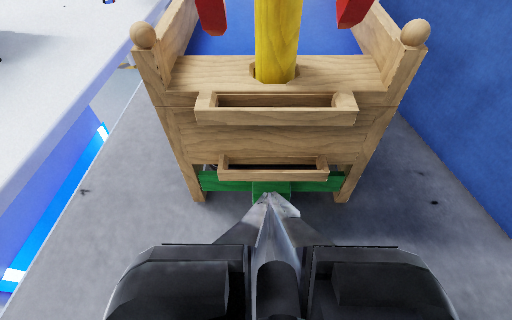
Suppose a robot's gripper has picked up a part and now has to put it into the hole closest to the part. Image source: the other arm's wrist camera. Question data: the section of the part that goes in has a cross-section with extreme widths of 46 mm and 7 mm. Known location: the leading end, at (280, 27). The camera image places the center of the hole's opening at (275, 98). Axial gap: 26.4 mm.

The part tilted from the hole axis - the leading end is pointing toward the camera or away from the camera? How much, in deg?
away, 30°
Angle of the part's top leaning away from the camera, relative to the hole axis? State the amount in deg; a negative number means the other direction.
-30
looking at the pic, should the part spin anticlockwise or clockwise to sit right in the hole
clockwise
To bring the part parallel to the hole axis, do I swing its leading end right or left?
right
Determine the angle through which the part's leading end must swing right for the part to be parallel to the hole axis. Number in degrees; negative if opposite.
4
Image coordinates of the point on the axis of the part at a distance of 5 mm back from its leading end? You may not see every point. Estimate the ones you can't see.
(282, 15)
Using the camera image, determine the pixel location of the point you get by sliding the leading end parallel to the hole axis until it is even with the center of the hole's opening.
(276, 98)
